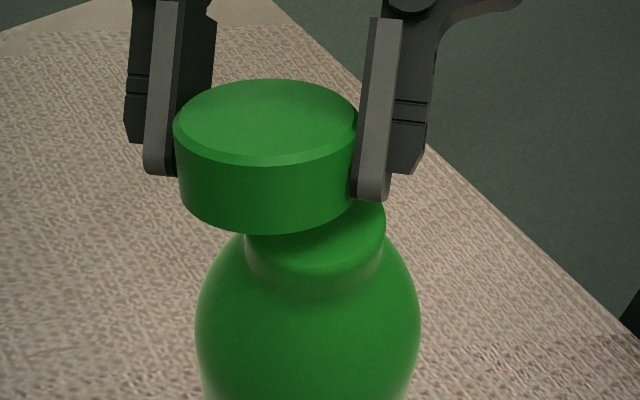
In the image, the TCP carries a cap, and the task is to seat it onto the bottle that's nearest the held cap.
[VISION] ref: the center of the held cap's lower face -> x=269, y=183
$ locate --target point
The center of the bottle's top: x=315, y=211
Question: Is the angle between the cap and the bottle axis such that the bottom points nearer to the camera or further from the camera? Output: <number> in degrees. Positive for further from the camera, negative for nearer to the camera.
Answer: -17.9
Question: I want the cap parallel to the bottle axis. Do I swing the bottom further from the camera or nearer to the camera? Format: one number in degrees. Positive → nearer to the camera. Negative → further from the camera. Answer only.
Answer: -17.9
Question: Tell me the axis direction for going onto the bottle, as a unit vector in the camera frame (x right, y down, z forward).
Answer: [-0.05, 0.64, 0.77]
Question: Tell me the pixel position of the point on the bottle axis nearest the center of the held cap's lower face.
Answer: x=317, y=183
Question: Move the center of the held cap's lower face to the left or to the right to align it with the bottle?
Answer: Right
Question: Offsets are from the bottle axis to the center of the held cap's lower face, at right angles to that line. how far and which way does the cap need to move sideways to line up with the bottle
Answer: 10.8 mm right
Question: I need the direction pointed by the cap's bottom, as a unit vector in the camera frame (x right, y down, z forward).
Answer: [-0.01, 0.84, 0.54]
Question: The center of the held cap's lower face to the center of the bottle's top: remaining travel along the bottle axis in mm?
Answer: 10.0 mm
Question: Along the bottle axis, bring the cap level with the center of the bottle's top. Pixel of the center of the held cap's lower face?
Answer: x=269, y=211
